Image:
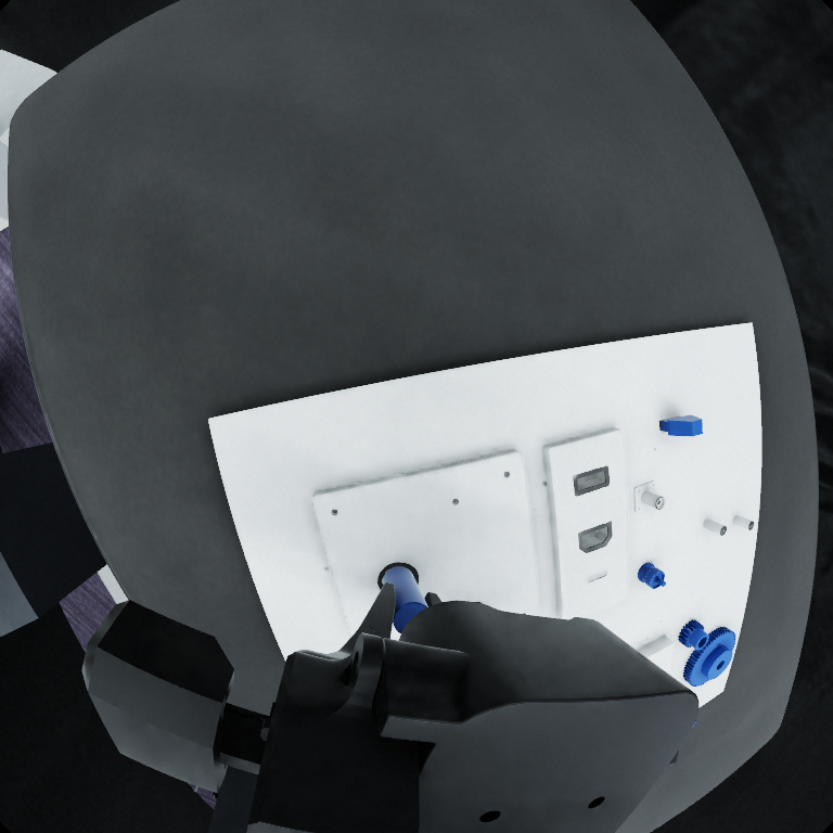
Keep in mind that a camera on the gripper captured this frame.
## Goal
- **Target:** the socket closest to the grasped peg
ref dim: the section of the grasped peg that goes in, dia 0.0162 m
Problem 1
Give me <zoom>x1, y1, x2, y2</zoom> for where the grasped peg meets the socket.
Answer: <zoom>330, 510, 490, 670</zoom>
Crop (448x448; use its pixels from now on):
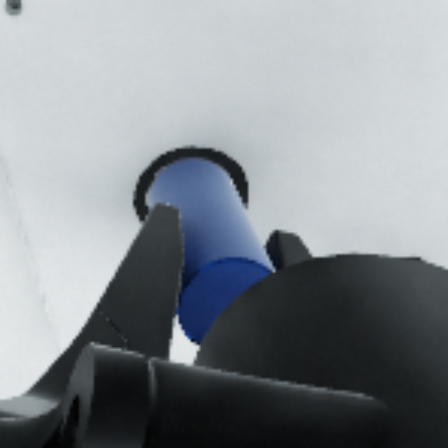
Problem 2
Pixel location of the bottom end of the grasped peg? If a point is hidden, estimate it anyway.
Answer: (191, 196)
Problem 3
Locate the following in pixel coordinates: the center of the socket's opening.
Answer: (191, 197)
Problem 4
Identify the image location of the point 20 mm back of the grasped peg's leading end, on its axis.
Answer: (205, 234)
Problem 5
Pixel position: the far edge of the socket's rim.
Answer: (198, 235)
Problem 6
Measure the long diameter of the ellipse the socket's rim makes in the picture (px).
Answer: 90 px
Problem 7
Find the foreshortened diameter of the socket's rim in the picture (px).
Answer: 76 px
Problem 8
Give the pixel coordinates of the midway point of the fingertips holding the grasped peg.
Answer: (206, 237)
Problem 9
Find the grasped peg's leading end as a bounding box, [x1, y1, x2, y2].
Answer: [148, 157, 234, 236]
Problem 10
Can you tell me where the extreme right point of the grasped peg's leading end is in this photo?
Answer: (233, 188)
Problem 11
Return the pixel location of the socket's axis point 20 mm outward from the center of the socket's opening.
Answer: (201, 249)
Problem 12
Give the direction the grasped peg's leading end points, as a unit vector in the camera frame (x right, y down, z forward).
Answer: [-0.16, 0.07, 0.98]
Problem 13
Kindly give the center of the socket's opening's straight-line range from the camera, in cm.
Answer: 21.9 cm
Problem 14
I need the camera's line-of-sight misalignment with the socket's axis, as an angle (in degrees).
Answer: 28 degrees
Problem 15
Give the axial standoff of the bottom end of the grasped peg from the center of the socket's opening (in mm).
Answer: 4.0 mm
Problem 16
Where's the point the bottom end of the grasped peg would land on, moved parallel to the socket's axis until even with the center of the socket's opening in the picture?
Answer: (189, 187)
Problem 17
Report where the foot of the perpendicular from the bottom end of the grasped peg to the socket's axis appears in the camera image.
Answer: (193, 207)
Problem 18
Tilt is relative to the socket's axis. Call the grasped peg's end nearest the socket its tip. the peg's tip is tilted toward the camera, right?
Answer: no
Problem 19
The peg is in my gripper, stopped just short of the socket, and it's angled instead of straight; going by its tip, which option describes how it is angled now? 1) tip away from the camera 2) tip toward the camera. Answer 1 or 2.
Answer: 1
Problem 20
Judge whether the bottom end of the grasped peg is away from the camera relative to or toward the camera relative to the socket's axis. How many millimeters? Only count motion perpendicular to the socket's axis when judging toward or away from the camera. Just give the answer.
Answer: toward, 2.3 mm
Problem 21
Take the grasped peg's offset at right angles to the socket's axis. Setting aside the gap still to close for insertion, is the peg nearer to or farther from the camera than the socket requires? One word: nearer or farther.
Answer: nearer
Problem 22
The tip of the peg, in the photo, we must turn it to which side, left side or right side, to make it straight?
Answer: right
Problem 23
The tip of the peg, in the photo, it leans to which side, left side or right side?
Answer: left
